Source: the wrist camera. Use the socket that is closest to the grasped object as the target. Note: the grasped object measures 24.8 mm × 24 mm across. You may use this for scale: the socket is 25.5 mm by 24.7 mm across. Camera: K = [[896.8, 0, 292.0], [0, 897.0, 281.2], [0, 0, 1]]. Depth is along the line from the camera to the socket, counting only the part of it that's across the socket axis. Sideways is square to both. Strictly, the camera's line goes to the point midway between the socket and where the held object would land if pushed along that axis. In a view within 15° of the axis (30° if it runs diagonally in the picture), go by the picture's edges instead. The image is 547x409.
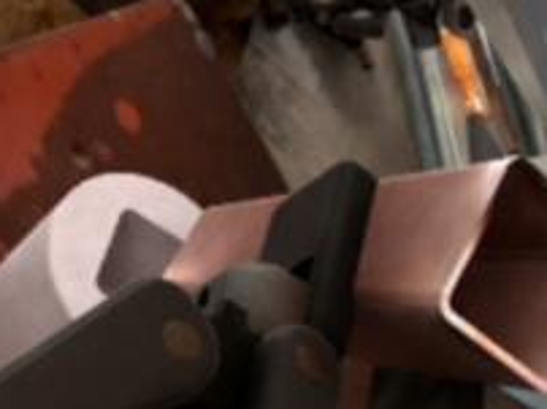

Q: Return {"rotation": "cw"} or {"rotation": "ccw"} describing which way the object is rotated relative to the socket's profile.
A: {"rotation": "cw"}
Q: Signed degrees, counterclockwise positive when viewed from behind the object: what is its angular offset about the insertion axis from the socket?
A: -3
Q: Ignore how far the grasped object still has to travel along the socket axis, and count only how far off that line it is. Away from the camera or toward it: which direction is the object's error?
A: Away from the camera.
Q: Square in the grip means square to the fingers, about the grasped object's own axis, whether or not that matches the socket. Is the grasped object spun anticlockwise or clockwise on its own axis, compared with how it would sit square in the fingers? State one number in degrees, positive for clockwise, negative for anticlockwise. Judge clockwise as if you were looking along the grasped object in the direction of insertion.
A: +1
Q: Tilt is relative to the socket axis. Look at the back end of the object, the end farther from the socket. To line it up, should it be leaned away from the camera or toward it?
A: Away
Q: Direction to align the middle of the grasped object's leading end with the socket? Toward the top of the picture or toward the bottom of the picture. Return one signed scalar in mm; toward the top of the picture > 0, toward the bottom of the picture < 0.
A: +10.2
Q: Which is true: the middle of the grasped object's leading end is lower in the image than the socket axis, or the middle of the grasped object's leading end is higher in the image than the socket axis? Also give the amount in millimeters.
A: 10.2 mm lower
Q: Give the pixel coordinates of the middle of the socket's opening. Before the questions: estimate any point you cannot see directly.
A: [153, 270]
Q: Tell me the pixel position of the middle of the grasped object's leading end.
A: [221, 273]
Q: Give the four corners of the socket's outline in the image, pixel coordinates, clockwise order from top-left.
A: [124, 204], [207, 255], [182, 338], [92, 287]
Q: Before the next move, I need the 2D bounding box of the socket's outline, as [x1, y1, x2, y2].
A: [92, 204, 207, 338]
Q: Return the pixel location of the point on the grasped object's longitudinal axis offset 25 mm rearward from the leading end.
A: [266, 273]
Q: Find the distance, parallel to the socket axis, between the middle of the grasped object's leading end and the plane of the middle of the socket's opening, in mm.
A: 9.0 mm
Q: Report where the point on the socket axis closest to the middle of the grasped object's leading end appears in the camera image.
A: [173, 255]
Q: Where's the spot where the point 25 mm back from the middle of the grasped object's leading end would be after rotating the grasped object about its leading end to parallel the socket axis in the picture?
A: [285, 228]
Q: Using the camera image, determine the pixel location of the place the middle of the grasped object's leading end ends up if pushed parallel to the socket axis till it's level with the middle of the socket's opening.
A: [200, 288]
